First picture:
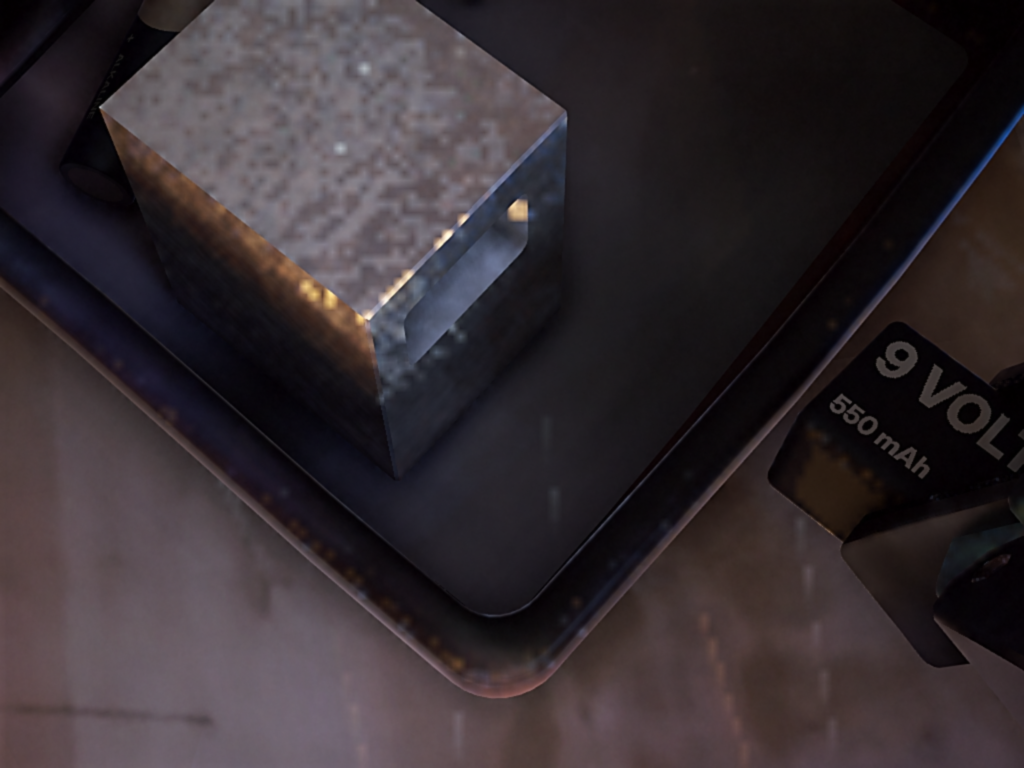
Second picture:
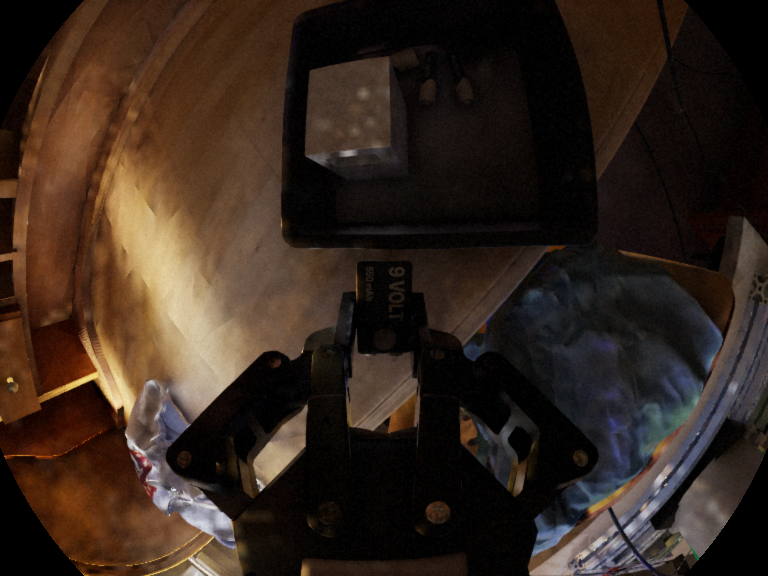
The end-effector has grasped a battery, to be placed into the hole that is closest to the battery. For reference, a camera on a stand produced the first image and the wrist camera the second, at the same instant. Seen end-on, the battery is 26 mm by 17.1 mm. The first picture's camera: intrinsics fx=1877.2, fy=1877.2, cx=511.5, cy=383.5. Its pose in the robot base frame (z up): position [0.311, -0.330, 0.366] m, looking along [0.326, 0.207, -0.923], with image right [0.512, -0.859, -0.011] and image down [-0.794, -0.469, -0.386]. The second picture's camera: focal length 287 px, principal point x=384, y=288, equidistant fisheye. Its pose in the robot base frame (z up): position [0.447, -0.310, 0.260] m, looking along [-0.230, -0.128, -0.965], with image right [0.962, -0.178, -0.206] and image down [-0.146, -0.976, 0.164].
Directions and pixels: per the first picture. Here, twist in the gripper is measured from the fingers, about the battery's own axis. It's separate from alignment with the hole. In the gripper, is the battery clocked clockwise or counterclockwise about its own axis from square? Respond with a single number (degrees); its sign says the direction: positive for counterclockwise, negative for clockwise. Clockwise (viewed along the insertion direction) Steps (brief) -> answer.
Across its leading end, its midline runs from x=776, y=448 to x=878, y=348
Square in the fingers, that would run from x=773, y=453 to x=880, y=342
So it's rolled about 6° clockwise
Answer: -6

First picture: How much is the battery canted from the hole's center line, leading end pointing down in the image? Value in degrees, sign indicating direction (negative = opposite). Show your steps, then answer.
Leading end at x=828, y=397
20 mm back along its center line: x=945, y=485
If it were straight, that would be at x=946, y=485
The difference has a component of 1.3 px down in the image
At about 7.39 px/mm, that's 1.3 / 7.39 = 0.2 mm
Its rear end leans asin(0.2 / 20) = 1° that way, so its leading end points up in the image
Answer: -1

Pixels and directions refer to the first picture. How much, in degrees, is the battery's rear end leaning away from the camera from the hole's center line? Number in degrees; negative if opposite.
-1

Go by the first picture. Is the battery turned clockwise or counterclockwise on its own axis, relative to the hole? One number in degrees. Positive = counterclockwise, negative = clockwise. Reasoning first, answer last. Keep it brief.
Across its leading end, its midline runs from x=776, y=448 to x=878, y=348
Matched to the hole, that would run from x=770, y=462 to x=885, y=333
So it's rolled about 18° clockwise
Answer: -18

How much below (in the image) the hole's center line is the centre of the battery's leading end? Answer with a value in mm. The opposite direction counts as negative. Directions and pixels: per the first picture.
-17.9

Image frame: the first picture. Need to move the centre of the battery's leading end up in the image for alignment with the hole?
No
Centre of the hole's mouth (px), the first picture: x=467, y=280
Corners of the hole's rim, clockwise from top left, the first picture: x=527, y=188, x=527, y=245, x=410, y=369, x=402, y=317
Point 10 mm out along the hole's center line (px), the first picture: x=519, y=320
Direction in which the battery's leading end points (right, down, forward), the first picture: [-0.75, -0.60, 0.28]
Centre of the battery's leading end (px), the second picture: x=383, y=260
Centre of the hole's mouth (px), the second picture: x=354, y=160
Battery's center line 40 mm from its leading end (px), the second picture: x=382, y=339
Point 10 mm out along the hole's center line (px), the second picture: x=354, y=178
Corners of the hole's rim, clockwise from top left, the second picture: x=324, y=159, x=375, y=153, x=383, y=163, x=336, y=167
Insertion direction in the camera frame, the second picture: [-0.01, -0.99, -0.17]
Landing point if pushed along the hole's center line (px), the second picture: x=382, y=154
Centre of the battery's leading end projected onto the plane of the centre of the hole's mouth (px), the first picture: x=540, y=181

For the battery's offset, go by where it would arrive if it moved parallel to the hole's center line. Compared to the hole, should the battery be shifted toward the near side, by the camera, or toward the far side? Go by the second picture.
Toward the far side, 11.2 mm.

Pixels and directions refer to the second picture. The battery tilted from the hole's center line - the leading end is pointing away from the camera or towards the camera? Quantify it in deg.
Away, 1°

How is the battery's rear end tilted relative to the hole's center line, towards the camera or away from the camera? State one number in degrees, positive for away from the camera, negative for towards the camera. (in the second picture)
-1
